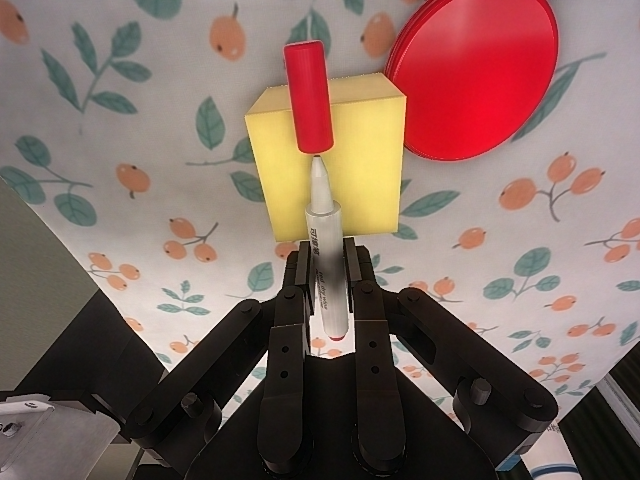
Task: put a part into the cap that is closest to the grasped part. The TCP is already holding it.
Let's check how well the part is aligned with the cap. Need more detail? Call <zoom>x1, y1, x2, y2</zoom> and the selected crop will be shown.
<zoom>270, 120, 370, 220</zoom>
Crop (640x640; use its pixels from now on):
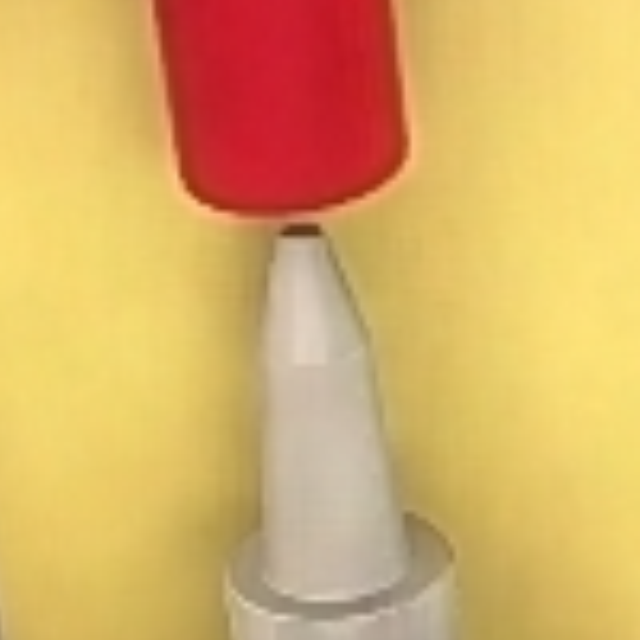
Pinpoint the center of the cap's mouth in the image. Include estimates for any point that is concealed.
(295, 177)
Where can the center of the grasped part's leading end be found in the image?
(300, 229)
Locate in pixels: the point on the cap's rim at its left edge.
(198, 190)
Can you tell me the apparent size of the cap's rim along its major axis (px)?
194 px
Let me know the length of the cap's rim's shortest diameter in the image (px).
69 px
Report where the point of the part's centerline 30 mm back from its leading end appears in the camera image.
(342, 604)
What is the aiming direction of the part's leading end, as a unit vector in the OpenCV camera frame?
[-0.10, -0.79, -0.60]
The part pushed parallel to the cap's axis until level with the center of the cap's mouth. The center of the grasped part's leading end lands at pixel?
(294, 186)
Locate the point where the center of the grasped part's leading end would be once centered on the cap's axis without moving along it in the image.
(301, 220)
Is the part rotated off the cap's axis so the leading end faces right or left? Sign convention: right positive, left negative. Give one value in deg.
1.0
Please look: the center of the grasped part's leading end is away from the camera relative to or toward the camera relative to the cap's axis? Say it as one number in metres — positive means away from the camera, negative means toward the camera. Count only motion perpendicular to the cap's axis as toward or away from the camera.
-0.0017
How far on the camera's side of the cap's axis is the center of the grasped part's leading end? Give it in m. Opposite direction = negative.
0.0017
